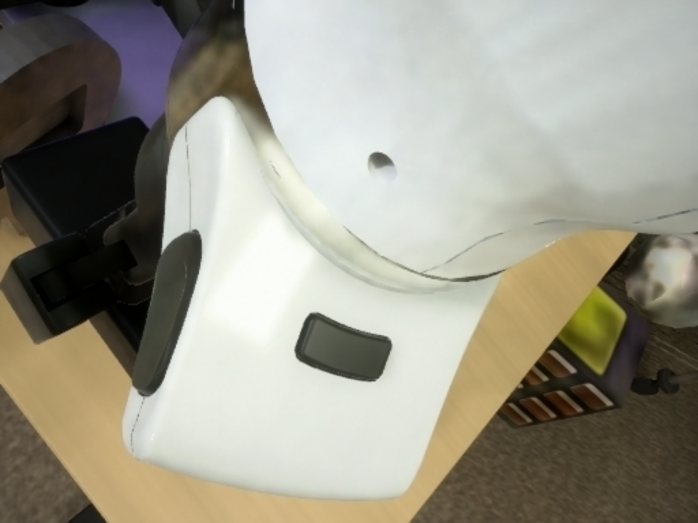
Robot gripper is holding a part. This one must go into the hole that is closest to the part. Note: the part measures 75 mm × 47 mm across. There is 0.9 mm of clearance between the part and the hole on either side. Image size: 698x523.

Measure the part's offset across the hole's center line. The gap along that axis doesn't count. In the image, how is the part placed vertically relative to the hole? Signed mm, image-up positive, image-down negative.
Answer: +6 mm
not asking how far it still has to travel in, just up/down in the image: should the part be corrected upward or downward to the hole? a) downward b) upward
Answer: a
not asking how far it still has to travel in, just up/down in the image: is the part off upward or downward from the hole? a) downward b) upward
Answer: b
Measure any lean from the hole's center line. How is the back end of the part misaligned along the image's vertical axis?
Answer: Tilted down
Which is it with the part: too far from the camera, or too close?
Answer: Too close to the camera, 12 mm.
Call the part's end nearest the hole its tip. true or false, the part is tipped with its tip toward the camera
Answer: false
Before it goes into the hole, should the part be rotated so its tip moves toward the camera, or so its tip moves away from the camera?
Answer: It should be rotated so its tip moves toward the camera.
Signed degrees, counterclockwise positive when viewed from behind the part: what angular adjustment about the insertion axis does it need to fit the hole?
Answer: +2.3
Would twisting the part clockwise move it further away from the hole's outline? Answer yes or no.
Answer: Yes
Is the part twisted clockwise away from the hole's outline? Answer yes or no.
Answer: Yes
